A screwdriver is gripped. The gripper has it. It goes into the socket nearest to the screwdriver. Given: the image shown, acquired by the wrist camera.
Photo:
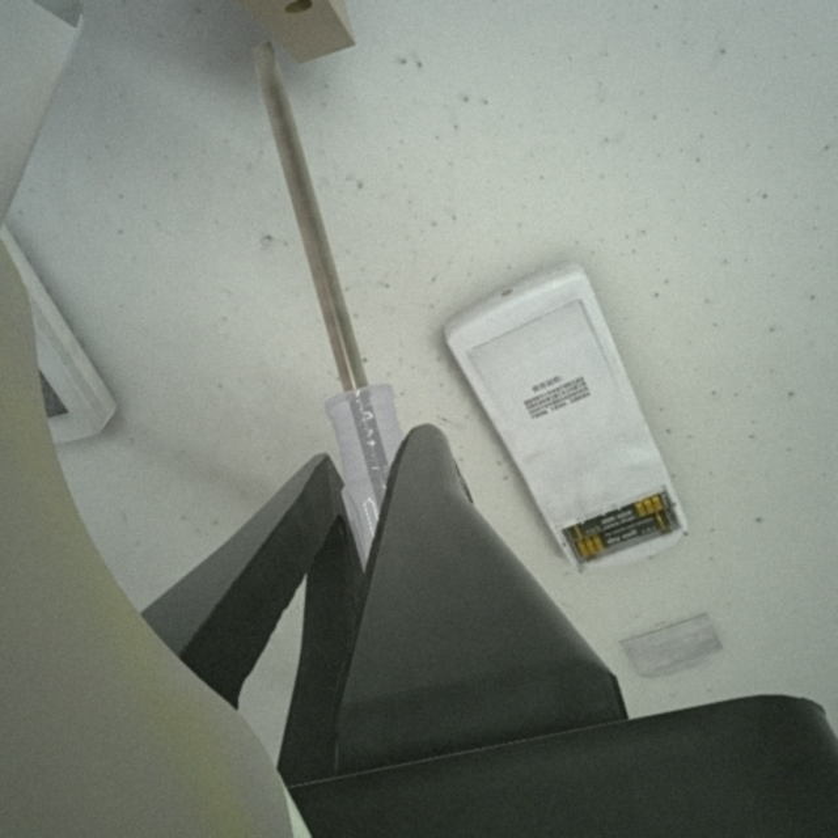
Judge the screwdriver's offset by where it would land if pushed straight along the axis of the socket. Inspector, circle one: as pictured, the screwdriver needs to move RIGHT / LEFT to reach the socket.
Right

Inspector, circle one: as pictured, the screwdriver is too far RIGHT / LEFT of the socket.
Left

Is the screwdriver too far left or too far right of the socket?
left

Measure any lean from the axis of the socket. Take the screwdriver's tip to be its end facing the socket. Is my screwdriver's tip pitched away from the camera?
Yes.

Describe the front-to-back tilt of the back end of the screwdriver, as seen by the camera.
Leaning toward the camera

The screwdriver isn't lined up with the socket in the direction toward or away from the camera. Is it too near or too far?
Too near

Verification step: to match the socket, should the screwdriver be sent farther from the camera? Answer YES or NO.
YES

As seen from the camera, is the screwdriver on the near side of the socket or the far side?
near
